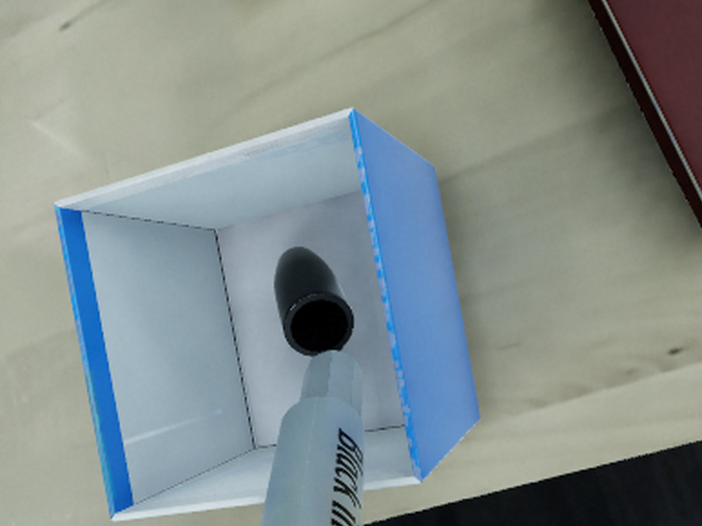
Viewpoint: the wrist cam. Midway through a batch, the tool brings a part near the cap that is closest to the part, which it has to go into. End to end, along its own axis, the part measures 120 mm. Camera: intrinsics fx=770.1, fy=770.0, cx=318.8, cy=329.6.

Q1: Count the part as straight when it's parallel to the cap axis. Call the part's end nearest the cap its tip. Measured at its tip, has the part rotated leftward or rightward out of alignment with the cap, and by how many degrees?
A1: Rightward, 13°
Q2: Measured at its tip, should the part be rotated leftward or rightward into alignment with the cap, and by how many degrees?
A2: Leftward, 13°
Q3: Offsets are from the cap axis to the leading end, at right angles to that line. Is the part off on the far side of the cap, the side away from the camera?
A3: Yes
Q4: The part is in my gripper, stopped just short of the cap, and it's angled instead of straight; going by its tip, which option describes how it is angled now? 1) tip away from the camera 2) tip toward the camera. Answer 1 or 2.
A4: 1
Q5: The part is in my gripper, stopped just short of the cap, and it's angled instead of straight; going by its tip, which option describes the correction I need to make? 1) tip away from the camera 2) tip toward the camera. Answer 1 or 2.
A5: 2
